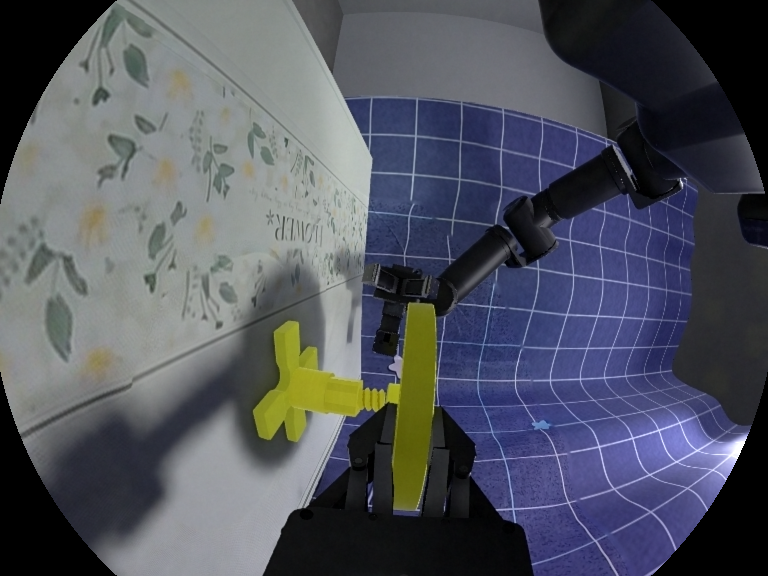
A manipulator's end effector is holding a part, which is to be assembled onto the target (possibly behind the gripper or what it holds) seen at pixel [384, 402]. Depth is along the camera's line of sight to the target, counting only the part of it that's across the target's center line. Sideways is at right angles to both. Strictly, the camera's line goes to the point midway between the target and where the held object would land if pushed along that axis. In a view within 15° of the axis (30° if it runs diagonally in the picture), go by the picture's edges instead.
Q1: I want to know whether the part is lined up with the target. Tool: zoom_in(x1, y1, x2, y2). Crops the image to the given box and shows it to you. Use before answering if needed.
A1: zoom_in(330, 330, 430, 430)
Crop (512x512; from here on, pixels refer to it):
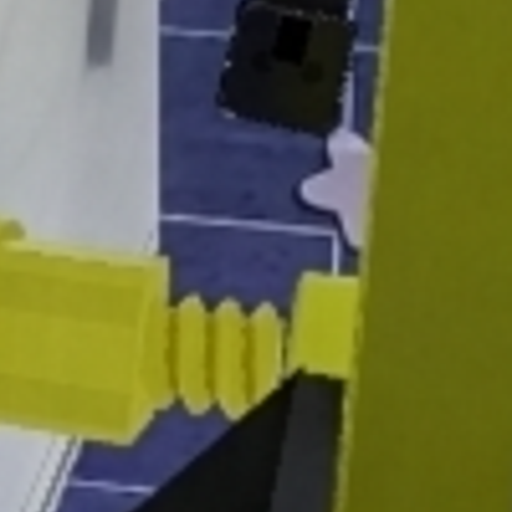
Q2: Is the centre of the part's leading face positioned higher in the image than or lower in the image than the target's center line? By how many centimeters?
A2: 0.17 cm lower
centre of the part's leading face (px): (291, 382)
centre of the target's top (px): (277, 371)
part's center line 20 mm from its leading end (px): (401, 391)
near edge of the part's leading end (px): (283, 381)
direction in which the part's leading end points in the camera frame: [-0.99, -0.06, 0.11]
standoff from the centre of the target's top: 0.28 cm
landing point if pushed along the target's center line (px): (276, 380)
